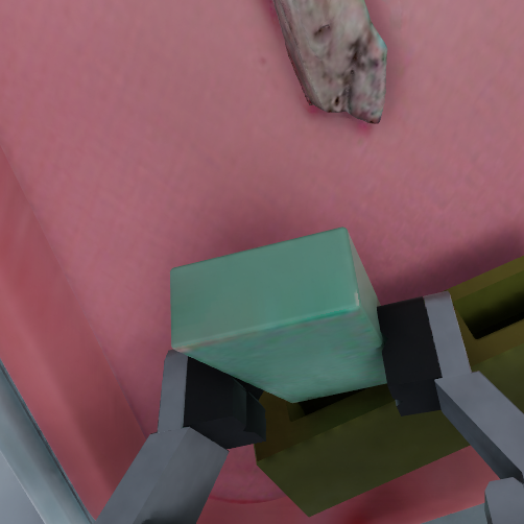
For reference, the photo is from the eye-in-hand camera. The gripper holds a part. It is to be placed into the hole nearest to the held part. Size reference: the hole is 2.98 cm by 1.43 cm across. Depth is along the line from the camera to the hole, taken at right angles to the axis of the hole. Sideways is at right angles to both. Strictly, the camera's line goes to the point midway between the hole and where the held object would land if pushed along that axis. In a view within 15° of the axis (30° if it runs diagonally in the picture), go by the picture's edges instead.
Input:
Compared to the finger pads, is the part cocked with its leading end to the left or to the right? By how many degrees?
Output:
0°

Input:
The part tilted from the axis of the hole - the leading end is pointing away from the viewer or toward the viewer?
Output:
Away

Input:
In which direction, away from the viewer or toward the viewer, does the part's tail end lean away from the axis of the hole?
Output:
Toward

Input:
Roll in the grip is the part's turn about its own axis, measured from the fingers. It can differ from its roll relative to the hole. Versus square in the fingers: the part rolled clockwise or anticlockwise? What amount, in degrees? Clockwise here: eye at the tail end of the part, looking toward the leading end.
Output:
Anticlockwise, 1°

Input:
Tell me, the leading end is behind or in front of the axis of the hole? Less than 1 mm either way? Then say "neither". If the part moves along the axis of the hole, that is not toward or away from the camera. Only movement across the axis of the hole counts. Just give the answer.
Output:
In front

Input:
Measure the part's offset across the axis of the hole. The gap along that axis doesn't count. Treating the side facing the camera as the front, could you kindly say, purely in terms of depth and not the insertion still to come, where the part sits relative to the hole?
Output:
In front of it

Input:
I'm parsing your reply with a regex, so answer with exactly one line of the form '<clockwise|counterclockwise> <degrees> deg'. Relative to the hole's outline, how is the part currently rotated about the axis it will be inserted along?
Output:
clockwise 12 deg

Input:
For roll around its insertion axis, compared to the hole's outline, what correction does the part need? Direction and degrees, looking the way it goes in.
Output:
Counterclockwise 12°

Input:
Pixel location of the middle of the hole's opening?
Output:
(336, 376)

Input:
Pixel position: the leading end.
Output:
(342, 366)

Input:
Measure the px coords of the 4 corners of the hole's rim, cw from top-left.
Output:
(280, 378), (379, 334), (397, 375), (290, 422)

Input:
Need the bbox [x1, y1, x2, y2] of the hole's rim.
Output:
[280, 334, 397, 422]

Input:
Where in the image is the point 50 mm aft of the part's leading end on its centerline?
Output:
(283, 309)

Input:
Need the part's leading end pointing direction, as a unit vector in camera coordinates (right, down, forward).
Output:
[0.19, 0.41, 0.89]

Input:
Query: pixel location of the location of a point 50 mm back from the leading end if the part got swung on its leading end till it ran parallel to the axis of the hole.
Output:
(262, 226)

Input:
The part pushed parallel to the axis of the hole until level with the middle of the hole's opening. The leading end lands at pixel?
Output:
(349, 378)
